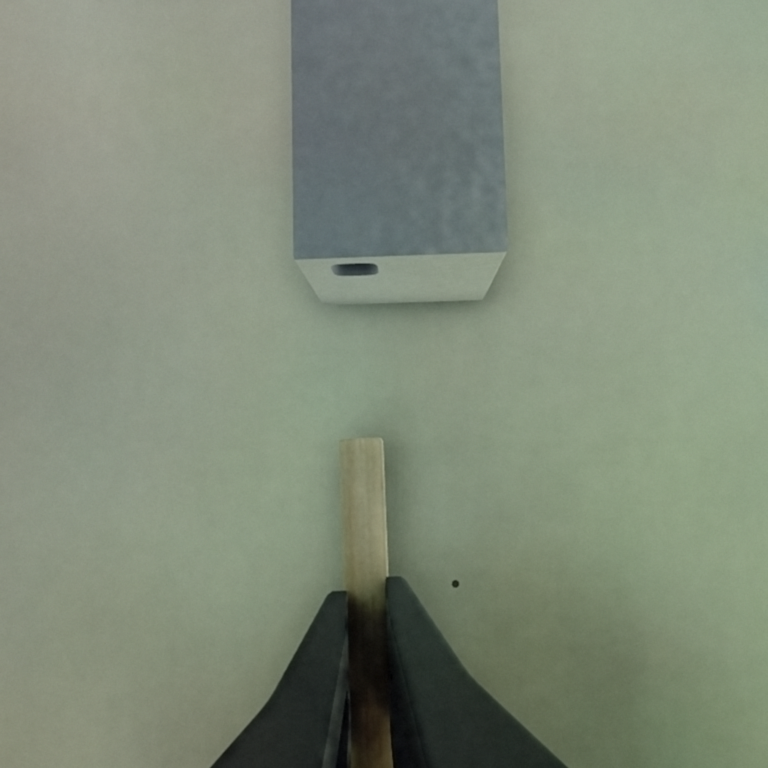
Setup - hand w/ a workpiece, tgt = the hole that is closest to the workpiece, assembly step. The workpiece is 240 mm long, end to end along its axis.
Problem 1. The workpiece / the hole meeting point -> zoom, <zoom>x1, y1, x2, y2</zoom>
<zoom>180, 200, 610, 630</zoom>
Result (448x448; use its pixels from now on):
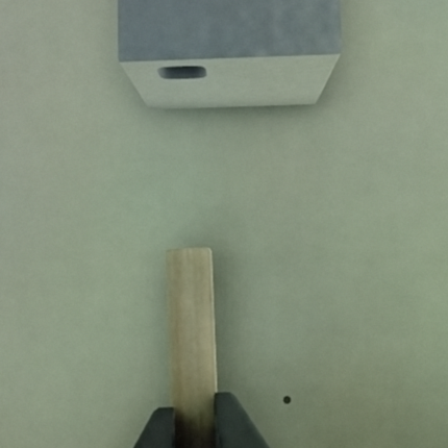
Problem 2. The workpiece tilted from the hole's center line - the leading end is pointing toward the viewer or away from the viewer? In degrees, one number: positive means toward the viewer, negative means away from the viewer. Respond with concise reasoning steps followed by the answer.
If it were straight, the workpiece would be seen about 89° from end-on
It's seen about 89° from end-on
Its rear end leans 89 - 89 = 0°
So: 0
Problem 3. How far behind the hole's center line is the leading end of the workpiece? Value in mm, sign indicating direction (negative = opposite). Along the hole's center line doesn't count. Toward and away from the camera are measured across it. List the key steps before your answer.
Leading end at (188, 248), hole at (182, 72)
Gap along the axis ≈ 29.7 mm
Pushed straight in, it lands at (185, 76)
Its miss has a component of 3.9 px away from the viewer
Scale that way ≈ 1.6 px/mm
Offset = 3.9 / 1.6 = 2.4 mm
So: 2.4
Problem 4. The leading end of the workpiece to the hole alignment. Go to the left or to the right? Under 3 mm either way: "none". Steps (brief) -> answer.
Leading end at (188, 248), hole at (182, 72)
Gap along the axis ≈ 29.7 mm
Pushed straight in, it lands at (185, 76)
Its miss has a component of 2.6 px to the right
Scale that way ≈ 5.84 px/mm
Offset = 2.6 / 5.84 = 0.4 mm
So: none
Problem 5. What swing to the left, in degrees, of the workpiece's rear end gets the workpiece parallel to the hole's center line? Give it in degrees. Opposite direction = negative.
1
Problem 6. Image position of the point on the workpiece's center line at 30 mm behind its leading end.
(195, 431)
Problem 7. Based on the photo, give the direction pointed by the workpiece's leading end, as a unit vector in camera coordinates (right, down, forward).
[-0.04, -0.99, 0.10]
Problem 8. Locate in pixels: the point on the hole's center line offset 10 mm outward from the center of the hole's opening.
(183, 130)
